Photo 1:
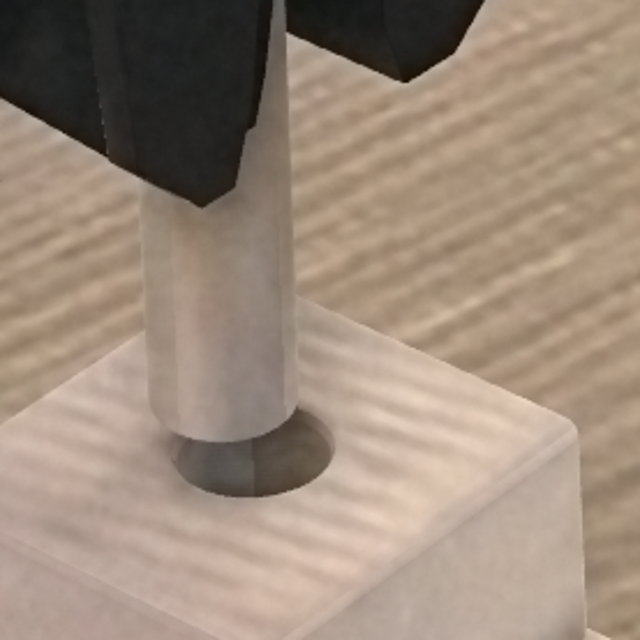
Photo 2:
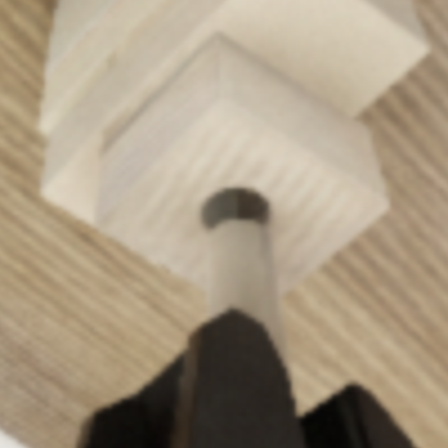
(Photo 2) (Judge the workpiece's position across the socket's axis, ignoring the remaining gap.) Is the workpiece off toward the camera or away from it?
away

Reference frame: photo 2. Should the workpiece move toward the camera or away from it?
toward

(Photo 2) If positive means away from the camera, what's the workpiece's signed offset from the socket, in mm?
+1.6 mm
